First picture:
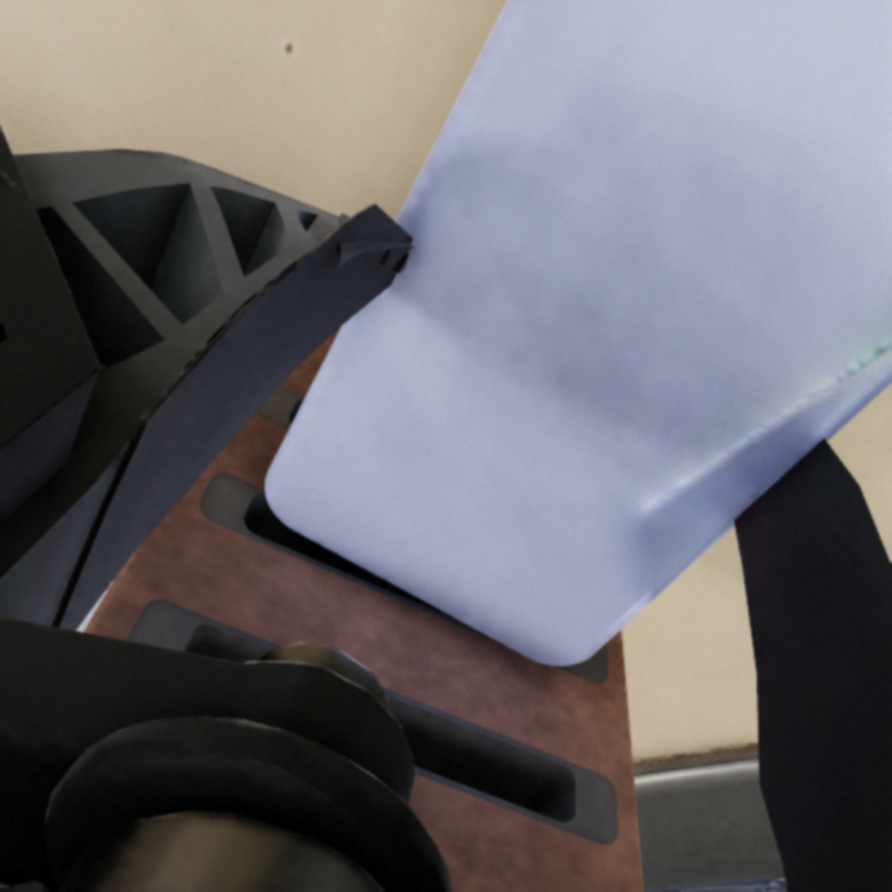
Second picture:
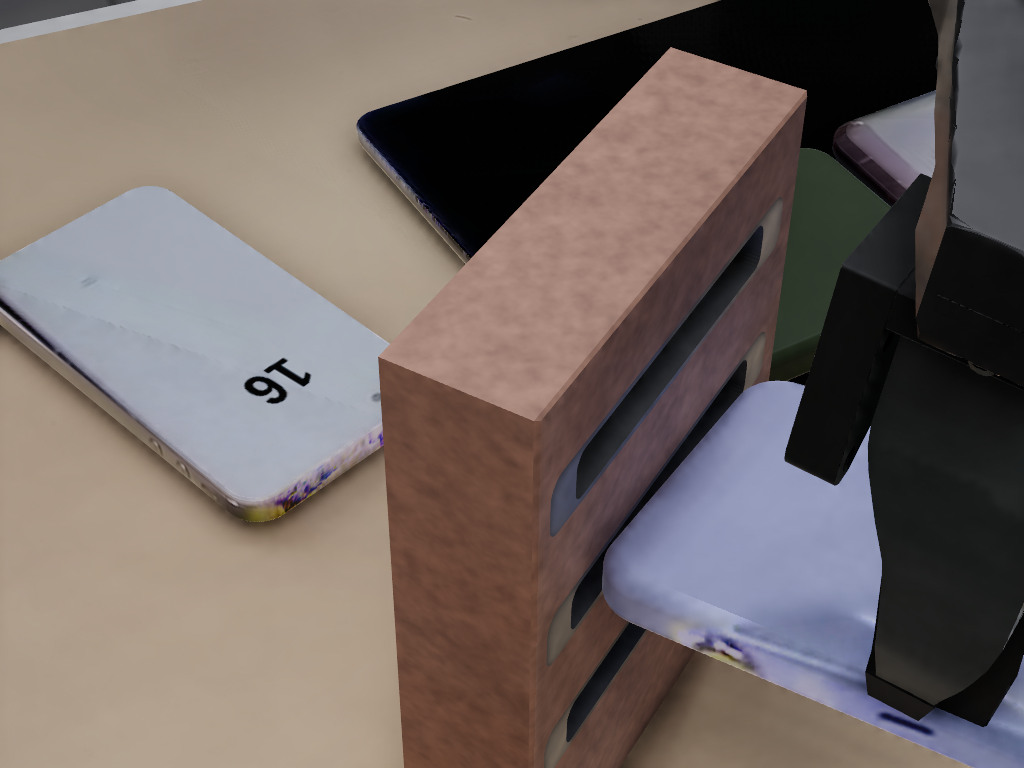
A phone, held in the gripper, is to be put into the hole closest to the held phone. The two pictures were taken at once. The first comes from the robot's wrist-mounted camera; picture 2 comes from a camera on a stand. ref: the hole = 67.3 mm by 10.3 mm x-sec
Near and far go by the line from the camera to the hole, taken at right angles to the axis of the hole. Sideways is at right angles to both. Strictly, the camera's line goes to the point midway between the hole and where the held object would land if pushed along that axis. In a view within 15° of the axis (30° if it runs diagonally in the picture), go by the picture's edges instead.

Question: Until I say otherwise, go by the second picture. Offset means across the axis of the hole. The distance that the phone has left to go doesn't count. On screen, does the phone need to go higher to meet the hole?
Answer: No
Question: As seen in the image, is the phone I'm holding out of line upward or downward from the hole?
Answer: upward
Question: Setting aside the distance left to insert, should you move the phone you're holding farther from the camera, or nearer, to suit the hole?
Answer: Farther
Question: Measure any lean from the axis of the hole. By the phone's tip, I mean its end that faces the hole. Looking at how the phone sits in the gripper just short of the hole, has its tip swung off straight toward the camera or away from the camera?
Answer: Its tip has swung 3° away from the camera.
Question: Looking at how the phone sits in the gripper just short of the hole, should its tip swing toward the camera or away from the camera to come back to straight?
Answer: Its tip should swing 3° toward the camera.
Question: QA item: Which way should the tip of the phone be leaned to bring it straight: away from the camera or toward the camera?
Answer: The tip should be leaned 3° toward the camera.
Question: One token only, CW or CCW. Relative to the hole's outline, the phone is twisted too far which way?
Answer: CW
